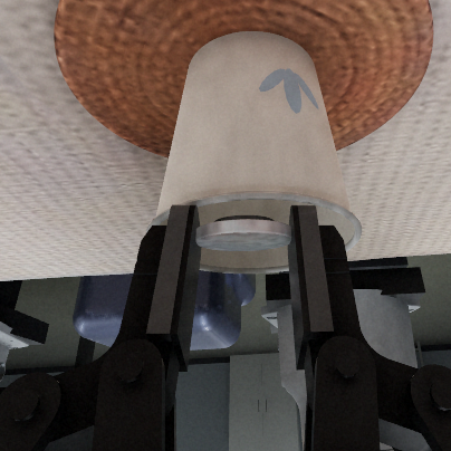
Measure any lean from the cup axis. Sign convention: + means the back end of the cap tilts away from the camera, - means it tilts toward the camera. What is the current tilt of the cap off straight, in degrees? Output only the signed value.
+9.4
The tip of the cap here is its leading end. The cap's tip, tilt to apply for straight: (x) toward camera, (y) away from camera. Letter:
y
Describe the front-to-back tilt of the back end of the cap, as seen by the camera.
Leaning away from the camera
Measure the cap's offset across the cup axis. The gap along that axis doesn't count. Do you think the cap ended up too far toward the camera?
Yes
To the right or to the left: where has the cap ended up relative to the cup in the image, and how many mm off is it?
To the left, 3.4 mm
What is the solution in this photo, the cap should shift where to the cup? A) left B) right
B
